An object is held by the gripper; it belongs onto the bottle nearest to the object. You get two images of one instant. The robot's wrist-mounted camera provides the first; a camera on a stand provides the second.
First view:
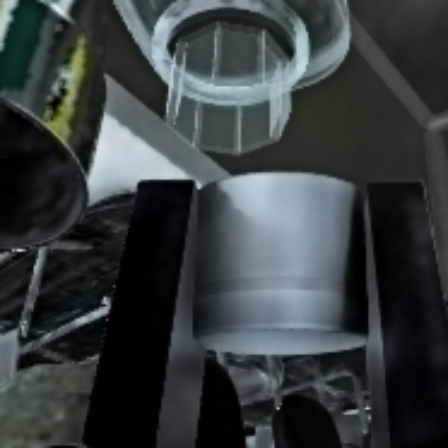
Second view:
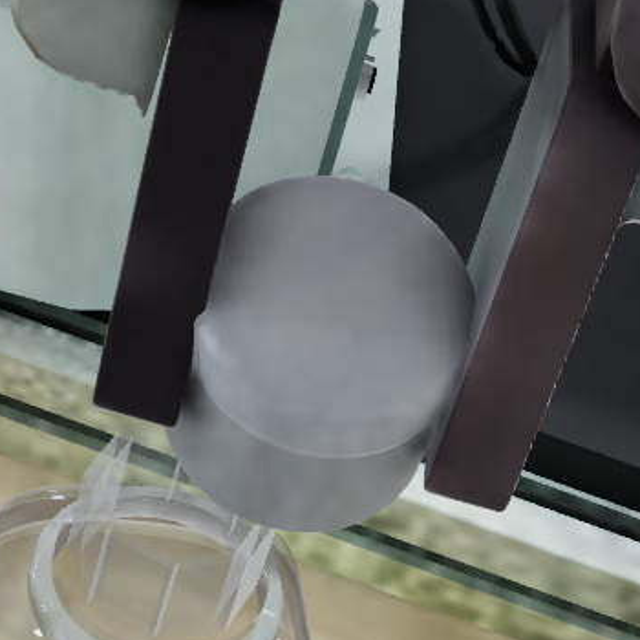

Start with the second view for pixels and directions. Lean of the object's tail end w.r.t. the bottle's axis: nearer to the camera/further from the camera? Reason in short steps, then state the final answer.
If it were straight, the object would be seen about 46° from end-on
It's seen about 31° from end-on
Its tail end leans 46 - 31 = 15° nearer to the camera, so its leading end points further from the camera
Answer: nearer
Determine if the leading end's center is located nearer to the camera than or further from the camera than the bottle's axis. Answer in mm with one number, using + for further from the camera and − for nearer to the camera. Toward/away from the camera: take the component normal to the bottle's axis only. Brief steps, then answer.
The second view: leading end at (294, 414), bottle at (183, 492)
The first view: leading end at (278, 202), bottle at (226, 118)
Let g be the gap along the axis, d the offset away from the second view's camera, and s the offset to the right in the second view
s ≈ 7.4 mm
In the second view it looks 9.1 mm out along the axis: 0.68 g + 0.73 d - 0.02 s = 9.1
In the first view it looks 10.7 mm out along the axis: 0.77 g - 0.64 d - 0.06 s = 10.7
Solving: g = 14.1 mm, d = -0.5 mm
Answer: -0.5
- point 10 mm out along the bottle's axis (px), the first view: (223, 174)
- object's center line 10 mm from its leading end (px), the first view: (279, 275)
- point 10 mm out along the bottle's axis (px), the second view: (204, 417)
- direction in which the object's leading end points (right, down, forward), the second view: [-0.19, 0.45, 0.87]
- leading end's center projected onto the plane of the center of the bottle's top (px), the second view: (260, 520)
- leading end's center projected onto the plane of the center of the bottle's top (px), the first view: (278, 120)
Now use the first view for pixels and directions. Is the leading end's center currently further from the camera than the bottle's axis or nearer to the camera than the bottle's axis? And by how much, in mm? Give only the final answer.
0.1 mm further
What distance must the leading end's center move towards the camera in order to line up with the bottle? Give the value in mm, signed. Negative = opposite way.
0.1
